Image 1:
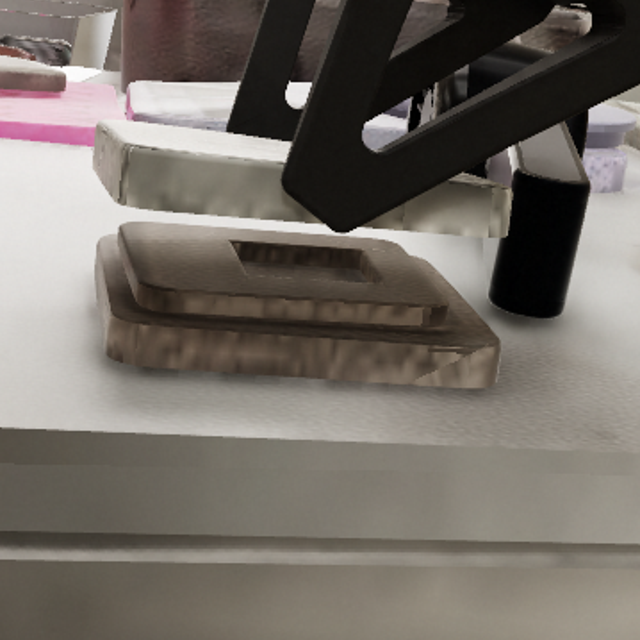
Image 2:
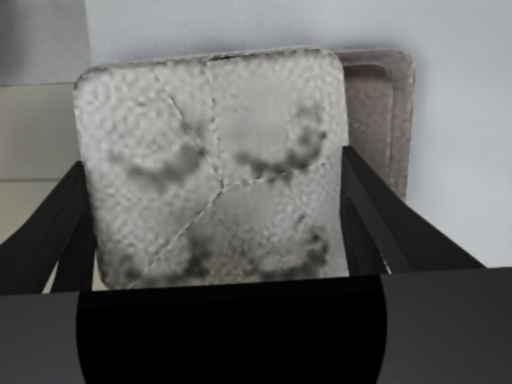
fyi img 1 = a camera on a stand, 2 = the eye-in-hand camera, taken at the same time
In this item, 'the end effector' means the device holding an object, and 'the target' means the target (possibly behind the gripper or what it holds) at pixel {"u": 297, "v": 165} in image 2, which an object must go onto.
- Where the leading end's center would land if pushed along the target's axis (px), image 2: x=223, y=164
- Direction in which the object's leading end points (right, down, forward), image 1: [-0.11, 0.99, 0.10]
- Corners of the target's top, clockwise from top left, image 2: x=200, y=68, x=398, y=65, x=385, y=252, x=209, y=254
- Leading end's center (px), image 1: x=299, y=199
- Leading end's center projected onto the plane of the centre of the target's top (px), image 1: x=289, y=287
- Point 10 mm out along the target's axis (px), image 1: x=283, y=213
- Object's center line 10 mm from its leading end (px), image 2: x=219, y=190

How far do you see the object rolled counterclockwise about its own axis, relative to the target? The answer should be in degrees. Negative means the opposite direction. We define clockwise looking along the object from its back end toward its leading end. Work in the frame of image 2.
4

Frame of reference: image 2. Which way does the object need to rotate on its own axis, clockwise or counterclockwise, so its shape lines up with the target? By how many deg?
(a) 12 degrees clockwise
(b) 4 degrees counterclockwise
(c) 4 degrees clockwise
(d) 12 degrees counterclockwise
c
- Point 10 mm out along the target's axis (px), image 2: x=299, y=174
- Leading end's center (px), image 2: x=219, y=180

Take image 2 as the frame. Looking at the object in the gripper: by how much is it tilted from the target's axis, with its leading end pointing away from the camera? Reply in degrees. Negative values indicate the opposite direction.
0
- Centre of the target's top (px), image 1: x=278, y=258
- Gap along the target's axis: 18 mm

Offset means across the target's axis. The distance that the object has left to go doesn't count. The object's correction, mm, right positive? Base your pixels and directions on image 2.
26 mm

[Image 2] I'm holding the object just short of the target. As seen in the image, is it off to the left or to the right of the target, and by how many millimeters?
To the left, 26 mm

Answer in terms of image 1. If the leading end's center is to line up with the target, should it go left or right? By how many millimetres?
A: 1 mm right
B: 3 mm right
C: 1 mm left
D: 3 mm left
D
